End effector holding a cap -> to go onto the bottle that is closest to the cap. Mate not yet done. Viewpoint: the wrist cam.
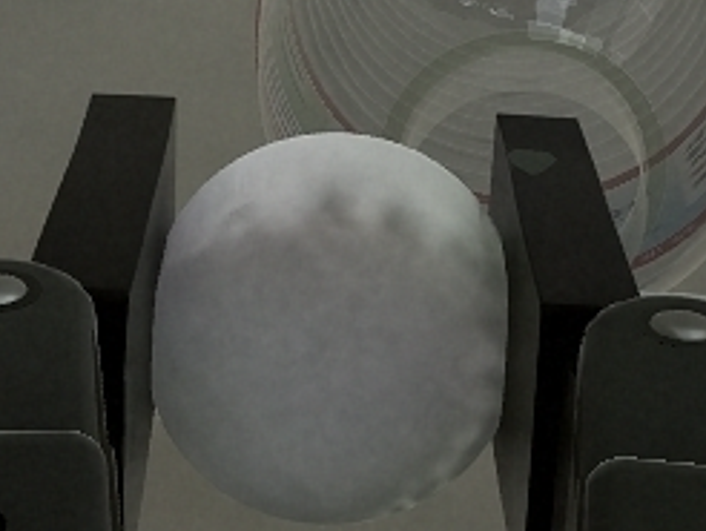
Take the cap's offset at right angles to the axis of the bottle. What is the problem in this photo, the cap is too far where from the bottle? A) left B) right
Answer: A
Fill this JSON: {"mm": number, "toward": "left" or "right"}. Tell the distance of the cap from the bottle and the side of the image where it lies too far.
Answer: {"mm": 15, "toward": "left"}
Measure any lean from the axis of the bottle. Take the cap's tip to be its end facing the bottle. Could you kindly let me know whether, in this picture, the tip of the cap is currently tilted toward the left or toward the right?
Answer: The tip is tilted toward the left.
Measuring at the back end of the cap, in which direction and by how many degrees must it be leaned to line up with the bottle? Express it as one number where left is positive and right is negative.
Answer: +5°
